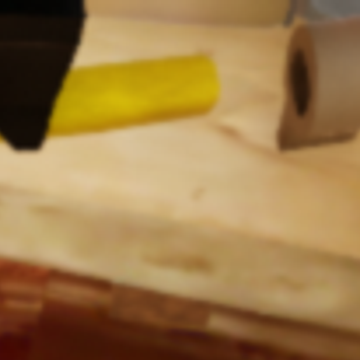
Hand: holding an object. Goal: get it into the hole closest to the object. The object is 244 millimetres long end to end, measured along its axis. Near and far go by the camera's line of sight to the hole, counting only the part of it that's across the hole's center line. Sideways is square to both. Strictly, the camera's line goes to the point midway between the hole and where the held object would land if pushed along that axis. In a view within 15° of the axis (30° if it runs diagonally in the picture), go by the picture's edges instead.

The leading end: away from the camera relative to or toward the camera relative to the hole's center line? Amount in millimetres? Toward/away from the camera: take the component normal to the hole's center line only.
Unclear from this view: somewhere between 8.0 mm toward and 11.0 mm away. A closer look or another angle would help.
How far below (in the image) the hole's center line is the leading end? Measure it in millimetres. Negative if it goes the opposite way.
-4.5
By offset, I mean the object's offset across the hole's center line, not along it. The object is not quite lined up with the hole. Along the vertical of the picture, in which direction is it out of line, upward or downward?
Upward
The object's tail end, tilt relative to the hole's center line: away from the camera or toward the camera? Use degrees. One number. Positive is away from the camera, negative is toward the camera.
0.5
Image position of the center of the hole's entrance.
[300, 82]
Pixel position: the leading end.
[216, 83]
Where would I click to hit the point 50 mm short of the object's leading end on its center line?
[101, 98]
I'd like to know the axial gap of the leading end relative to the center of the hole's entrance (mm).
38.1 mm
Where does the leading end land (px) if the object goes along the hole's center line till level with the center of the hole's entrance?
[303, 70]
